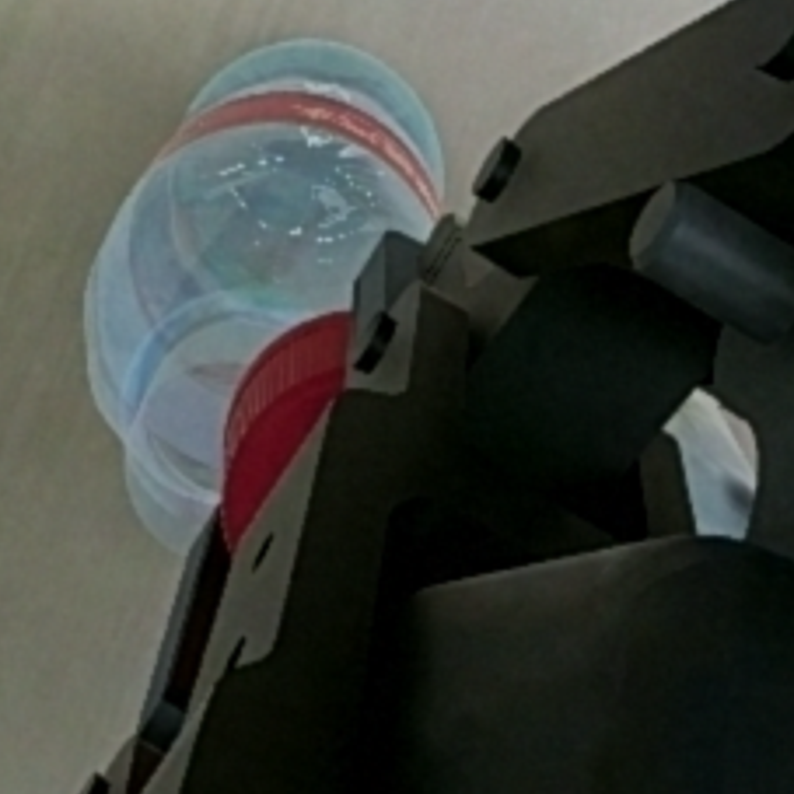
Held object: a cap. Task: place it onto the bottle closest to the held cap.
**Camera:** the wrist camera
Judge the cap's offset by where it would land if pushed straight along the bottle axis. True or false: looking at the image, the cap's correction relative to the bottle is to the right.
False
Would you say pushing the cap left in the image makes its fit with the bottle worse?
No
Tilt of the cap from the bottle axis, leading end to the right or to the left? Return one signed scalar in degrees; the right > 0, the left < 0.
-4
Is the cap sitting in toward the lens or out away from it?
in
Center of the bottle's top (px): [241, 414]
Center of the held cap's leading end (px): [359, 439]
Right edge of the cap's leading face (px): [490, 459]
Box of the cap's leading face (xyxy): [224, 308, 492, 569]
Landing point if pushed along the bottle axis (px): [366, 337]
